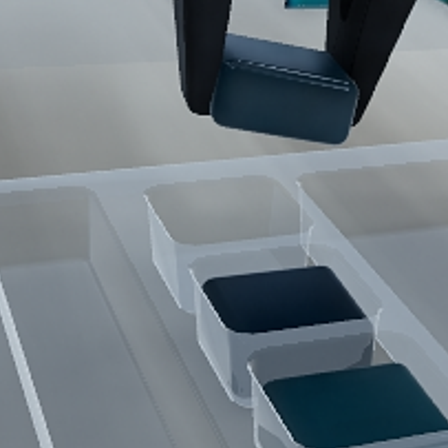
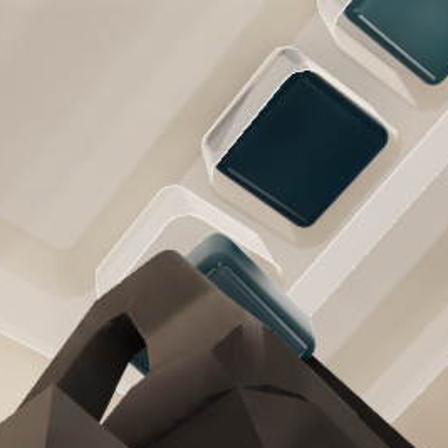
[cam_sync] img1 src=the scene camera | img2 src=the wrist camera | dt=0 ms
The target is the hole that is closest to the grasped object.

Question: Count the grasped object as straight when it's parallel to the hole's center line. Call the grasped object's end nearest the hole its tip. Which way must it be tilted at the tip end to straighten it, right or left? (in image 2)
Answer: left
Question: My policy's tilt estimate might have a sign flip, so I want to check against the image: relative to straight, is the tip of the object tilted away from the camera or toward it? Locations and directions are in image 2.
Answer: The tip is tilted away from the camera.
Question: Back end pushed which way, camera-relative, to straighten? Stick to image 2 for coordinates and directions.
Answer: Away from the camera.
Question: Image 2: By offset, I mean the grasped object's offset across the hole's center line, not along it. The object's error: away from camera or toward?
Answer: Toward the camera.
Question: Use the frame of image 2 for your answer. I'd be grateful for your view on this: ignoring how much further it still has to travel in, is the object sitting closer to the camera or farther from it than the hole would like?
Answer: closer
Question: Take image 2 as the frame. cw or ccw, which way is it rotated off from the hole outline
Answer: cw
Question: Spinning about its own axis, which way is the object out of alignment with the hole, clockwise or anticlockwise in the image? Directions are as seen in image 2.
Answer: It's out clockwise.
